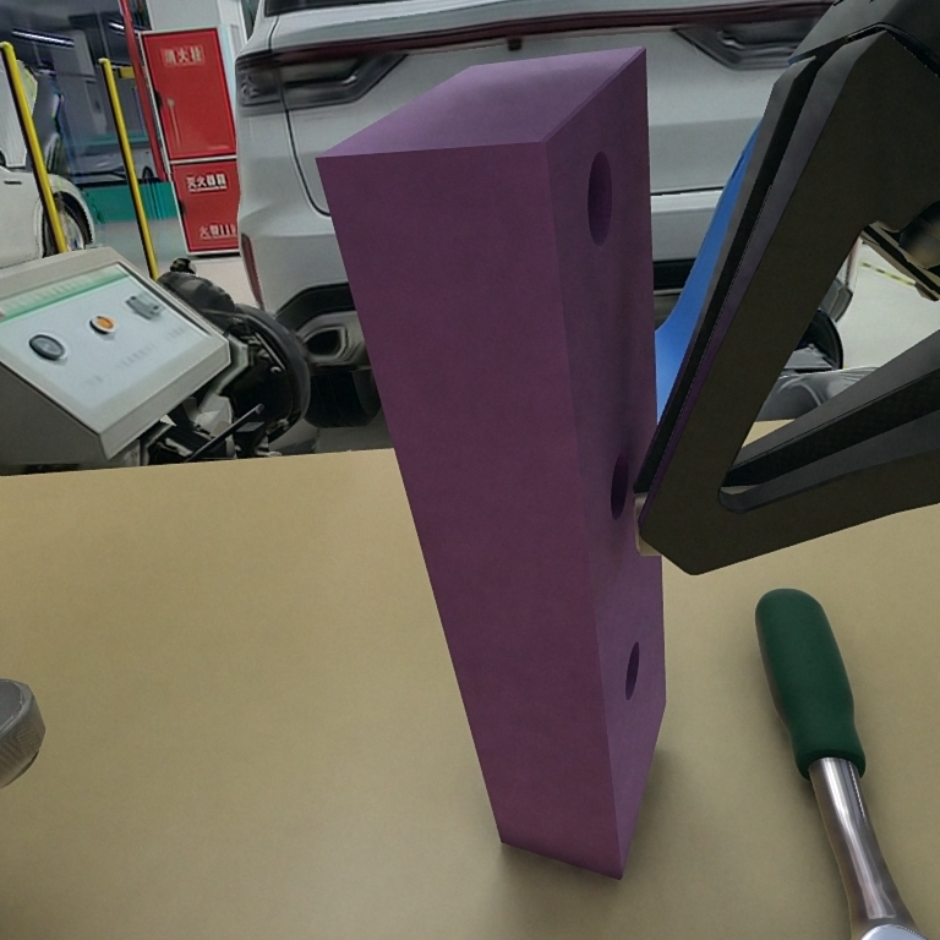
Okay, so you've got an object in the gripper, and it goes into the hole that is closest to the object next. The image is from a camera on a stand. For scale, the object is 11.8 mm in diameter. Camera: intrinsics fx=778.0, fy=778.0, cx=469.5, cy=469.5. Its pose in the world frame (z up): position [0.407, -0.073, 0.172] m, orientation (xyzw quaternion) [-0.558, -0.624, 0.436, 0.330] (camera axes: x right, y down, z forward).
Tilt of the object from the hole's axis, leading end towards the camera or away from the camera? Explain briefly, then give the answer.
Leading end at (635, 524)
10 mm back along its center line: (690, 521)
If it were straight, that would be at (689, 531)
The difference has a component of 1.2 px away from the camera
At about 0.75 px/mm, that's 1.2 / 0.75 = 1.6 mm
Its rear end leans asin(1.6 / 10) = 9° that way, so its leading end points towards the camera
=> towards

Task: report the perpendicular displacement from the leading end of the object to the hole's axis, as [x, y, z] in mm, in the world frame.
[-0.4, 0.1, 7.7]

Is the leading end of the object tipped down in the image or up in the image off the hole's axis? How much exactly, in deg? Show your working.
Leading end at (635, 524)
10 mm back along its center line: (690, 521)
If it were straight, that would be at (689, 531)
The difference has a component of 10.2 px up in the image
At about 5.43 px/mm, that's 10.2 / 5.43 = 1.9 mm
Its rear end leans asin(1.9 / 10) = 11° that way, so its leading end points down in the image
=> 11° down

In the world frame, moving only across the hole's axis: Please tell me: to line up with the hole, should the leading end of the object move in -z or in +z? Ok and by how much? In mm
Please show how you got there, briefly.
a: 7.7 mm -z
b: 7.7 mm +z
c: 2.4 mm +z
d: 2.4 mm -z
Move down in the image ≈ -7.0 mm, along [0.44, -0.12, -0.89]
Move away from the camera ≈ -3.2 mm, along [-0.86, 0.23, -0.46]
z: -7.0 × -0.89 + -3.2 × -0.46 = 7.7 mm
=> b

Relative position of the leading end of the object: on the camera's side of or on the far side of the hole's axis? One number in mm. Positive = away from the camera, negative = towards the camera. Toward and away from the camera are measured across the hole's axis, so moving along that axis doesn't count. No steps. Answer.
+3.2

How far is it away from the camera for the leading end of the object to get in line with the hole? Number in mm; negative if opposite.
-3.2

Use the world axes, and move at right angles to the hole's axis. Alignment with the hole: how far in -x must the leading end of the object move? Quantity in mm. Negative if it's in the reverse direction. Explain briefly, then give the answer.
Move down in the image ≈ -7.0 mm, along [0.44, -0.12, -0.89]
Move away from the camera ≈ -3.2 mm, along [-0.86, 0.23, -0.46]
x: -7.0 × 0.44 + -3.2 × -0.86 = -0.3 mm
=> +0.3

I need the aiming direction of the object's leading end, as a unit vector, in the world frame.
[-0.03, -0.99, -0.09]

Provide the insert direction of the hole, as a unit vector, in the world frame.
[-0.26, -0.97, 0.00]
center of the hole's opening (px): (620, 485)
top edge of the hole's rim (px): (624, 450)
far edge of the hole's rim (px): (627, 487)
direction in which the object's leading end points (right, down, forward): [-0.97, 0.08, 0.24]
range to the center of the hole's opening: 14.8 cm
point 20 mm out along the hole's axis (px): (732, 497)
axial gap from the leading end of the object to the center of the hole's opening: 3.1 mm
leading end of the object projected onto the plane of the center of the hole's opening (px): (619, 522)
